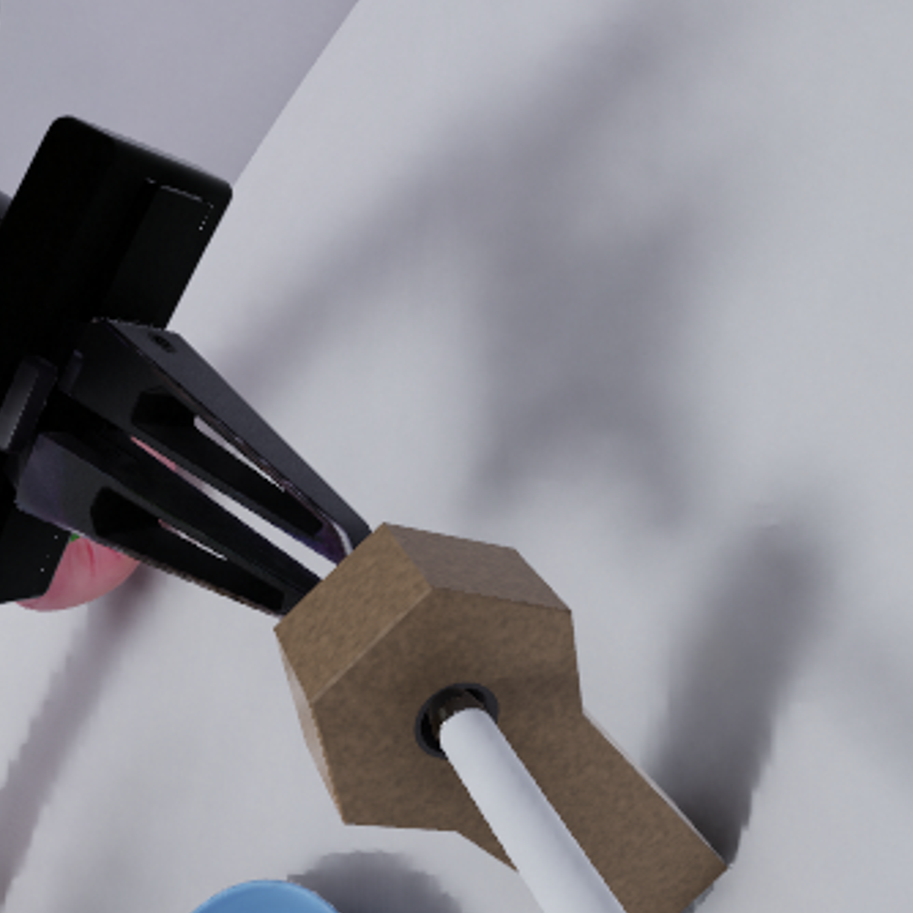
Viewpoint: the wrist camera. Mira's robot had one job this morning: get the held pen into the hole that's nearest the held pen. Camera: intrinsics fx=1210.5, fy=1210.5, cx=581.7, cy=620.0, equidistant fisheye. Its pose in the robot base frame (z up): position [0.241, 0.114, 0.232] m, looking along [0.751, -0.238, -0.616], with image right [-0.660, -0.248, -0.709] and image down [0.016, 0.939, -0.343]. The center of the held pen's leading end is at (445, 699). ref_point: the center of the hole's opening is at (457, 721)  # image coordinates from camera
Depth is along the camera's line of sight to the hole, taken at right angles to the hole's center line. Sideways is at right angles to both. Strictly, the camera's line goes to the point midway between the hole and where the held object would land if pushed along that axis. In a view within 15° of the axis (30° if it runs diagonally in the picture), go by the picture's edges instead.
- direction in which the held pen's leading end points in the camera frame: [-0.43, -0.49, 0.75]
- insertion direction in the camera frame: [-0.44, -0.47, 0.77]
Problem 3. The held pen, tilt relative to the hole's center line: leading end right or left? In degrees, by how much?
1 degree right
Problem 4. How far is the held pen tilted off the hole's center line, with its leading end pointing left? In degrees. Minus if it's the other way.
-1
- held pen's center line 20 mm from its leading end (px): (494, 775)
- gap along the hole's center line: 3.4 mm
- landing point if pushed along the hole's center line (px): (437, 688)
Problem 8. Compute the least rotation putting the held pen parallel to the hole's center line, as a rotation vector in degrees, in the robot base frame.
[0, 1, 1]
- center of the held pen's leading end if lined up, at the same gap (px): (464, 732)
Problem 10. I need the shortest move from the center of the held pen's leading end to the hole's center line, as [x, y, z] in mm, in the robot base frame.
[2.1, 3.4, -6.7]
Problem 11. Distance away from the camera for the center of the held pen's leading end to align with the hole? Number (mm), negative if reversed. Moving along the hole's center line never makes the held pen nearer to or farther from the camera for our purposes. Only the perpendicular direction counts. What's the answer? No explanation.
7.8
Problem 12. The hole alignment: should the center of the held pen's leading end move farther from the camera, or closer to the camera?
farther
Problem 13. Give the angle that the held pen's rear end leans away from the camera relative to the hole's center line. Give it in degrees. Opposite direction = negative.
1
